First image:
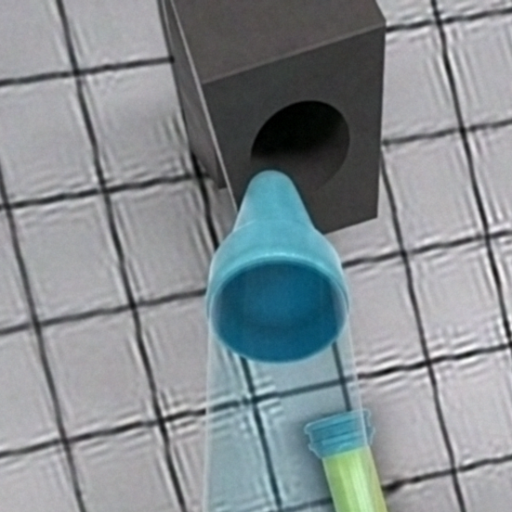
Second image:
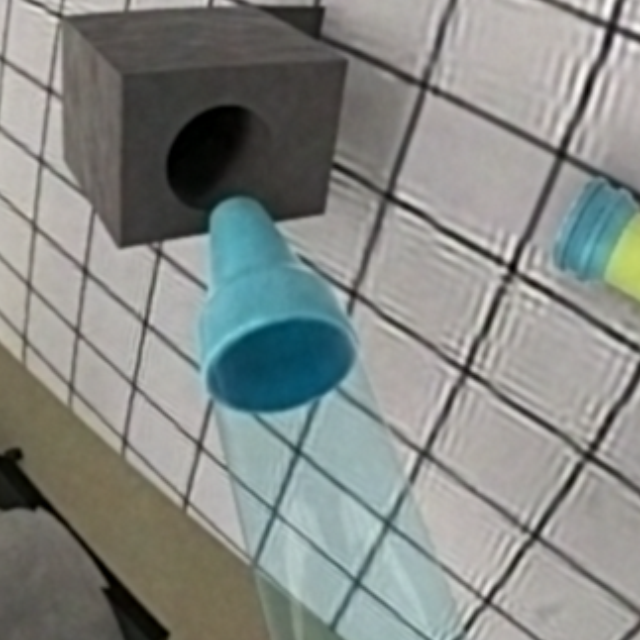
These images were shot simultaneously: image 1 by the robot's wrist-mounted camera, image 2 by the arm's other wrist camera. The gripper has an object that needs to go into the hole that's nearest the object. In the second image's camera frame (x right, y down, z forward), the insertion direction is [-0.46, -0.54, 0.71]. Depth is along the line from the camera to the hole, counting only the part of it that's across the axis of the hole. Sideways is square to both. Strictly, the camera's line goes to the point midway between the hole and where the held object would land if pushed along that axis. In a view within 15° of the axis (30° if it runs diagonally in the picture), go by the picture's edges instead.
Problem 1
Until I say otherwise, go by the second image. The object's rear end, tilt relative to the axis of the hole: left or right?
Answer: Left

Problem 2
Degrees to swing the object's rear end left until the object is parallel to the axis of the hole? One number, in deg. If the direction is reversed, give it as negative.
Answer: -17

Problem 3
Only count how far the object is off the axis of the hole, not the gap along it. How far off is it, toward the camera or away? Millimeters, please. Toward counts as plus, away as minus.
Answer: -8.6 mm

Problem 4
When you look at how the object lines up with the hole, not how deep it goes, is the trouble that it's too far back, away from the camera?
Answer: Yes
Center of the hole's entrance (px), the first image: [300, 153]
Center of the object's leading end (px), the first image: [271, 192]
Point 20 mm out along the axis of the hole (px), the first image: [322, 210]
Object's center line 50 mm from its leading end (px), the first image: [279, 331]
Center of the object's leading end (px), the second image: [236, 215]
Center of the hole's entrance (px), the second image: [220, 159]
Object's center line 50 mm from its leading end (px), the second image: [288, 386]
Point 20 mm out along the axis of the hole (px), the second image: [258, 197]
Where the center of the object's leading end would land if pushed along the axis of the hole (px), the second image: [220, 198]
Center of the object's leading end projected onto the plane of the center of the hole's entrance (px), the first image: [262, 168]
